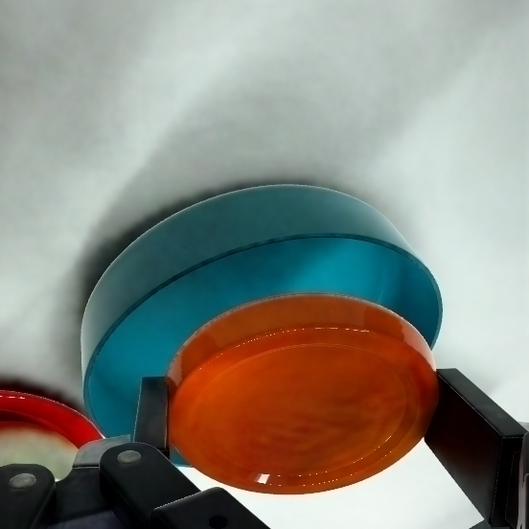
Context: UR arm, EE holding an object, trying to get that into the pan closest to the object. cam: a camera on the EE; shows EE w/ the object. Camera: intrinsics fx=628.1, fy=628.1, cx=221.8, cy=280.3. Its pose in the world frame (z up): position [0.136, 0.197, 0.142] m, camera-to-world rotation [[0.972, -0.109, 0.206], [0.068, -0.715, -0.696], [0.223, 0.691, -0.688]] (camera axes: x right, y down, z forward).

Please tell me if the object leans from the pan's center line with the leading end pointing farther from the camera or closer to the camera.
farther

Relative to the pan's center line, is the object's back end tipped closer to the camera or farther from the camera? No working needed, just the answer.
closer

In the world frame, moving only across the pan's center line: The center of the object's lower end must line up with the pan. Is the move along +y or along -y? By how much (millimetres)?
21.4 mm -y

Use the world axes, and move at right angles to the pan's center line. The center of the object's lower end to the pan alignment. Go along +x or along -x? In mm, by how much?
1.5 mm +x

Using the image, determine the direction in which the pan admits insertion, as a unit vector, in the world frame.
[0.00, 0.00, -1.00]

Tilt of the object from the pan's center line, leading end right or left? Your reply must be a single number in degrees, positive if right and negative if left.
+8

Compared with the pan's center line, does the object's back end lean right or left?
left

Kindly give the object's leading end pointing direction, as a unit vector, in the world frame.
[0.16, -0.05, -0.99]

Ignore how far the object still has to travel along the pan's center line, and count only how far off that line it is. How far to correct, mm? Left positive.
5.6 mm

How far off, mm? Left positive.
-5.6 mm

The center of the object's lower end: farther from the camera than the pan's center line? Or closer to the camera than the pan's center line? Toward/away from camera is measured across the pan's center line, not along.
closer

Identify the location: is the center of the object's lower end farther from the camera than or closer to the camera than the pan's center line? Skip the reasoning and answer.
closer
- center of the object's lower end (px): [295, 387]
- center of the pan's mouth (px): [268, 371]
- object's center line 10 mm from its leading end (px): [301, 418]
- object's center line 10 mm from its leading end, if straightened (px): [307, 419]
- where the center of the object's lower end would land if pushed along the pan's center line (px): [272, 326]
